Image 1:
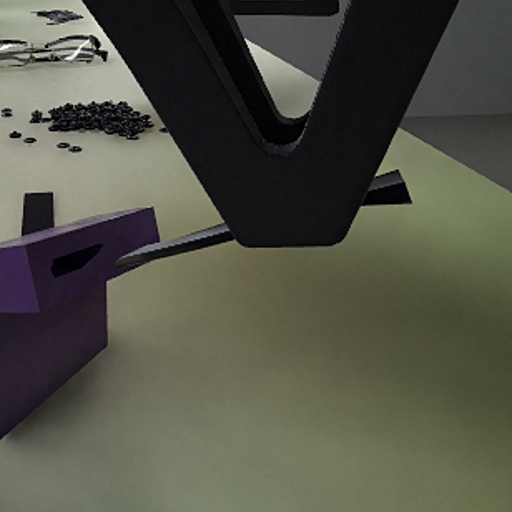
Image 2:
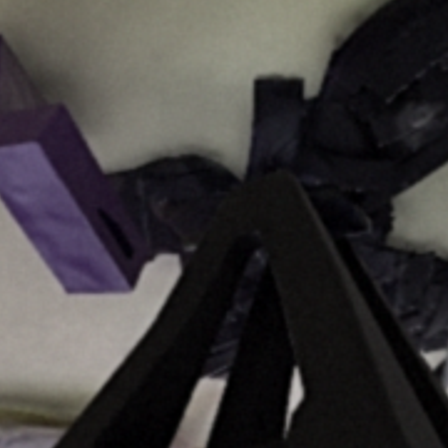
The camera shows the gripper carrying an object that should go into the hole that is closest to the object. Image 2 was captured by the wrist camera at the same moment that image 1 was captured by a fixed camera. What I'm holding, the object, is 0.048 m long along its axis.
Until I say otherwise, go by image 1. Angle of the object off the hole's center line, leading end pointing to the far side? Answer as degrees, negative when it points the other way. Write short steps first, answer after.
If it were straight, the object would be seen about 53° from end-on
It's seen about 59° from end-on
Its back end leans 59 - 53 = 6° to the far side, so its leading end points to the near side
Final answer: -6

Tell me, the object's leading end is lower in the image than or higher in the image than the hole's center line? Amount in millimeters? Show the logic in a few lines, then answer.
Leading end at (129,257), hole at (79,259)
Gap along the axis ≈ 13.5 mm
Pushed straight in, it lands at (79,261)
Its miss has a component of 2.2 px toward the bottom of the picture
Scale that way ≈ 4.66 px/mm
Offset = 2.2 / 4.66 = 0.5 mm
Final answer: 0.5 mm lower
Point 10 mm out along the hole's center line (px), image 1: (116,256)
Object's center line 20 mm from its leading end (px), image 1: (224,231)
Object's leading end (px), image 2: (166,226)
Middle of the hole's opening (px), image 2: (116,230)
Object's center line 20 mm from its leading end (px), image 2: (239,221)
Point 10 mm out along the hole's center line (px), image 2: (152,228)
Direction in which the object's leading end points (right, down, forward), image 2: [-0.83, 0.14, 0.55]
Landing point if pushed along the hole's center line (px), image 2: (117,230)
